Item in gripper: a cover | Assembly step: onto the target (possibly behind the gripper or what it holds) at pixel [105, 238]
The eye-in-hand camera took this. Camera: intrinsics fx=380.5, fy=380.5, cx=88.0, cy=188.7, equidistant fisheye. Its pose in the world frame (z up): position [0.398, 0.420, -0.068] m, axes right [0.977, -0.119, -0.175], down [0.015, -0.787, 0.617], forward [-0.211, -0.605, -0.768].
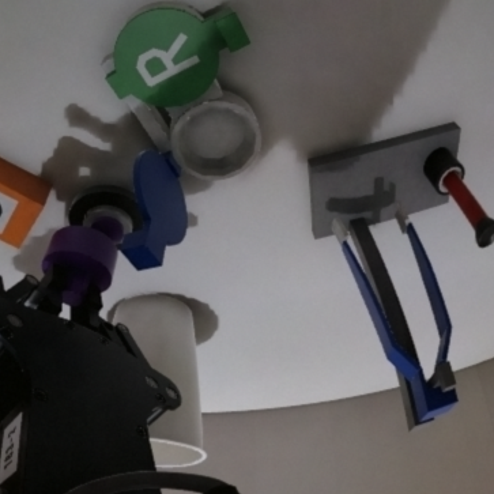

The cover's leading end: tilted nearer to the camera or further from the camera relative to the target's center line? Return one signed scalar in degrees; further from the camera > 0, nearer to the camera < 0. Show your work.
If it were straight, the cover would be seen about 49° from end-on
It's seen about 52° from end-on
Its rear end leans 52 - 49 = 3° further from the camera, so its leading end points nearer to the camera
Answer: -3
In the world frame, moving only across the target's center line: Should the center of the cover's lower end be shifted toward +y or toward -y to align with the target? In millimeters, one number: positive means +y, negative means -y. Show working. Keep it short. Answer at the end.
Move to the right ≈ 10.0 mm, along [0.97, -0.26, 0.00]
Move further from the camera ≈ -1.2 mm, along [-0.26, -0.97, 0.00]
y: 10.0 × -0.26 + -1.2 × -0.97 = -1.4 mm
Answer: -1.4
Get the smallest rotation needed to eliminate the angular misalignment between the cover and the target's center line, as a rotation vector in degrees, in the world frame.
[-2, 3, 0]
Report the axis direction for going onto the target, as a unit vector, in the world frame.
[0.00, 0.00, -1.00]
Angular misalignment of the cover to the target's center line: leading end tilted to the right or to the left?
right
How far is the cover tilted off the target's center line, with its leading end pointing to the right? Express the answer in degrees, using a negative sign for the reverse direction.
3
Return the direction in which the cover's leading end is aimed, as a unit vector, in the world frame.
[0.06, 0.03, -1.00]
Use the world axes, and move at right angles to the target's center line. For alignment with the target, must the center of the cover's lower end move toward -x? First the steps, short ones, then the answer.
Move to the right ≈ 10.0 mm, along [0.97, -0.26, 0.00]
Move further from the camera ≈ -1.2 mm, along [-0.26, -0.97, 0.00]
x: 10.0 × 0.97 + -1.2 × -0.26 = 10.0 mm
Answer: no
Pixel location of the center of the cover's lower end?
(84, 249)
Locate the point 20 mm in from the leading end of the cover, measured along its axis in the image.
(75, 278)
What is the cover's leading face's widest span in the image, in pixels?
69 px
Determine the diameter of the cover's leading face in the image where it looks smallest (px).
43 px
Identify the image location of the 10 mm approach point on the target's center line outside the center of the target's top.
(102, 251)
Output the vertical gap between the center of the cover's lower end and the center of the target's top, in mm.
10.5 mm
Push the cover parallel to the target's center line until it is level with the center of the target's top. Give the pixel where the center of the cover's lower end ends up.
(87, 235)
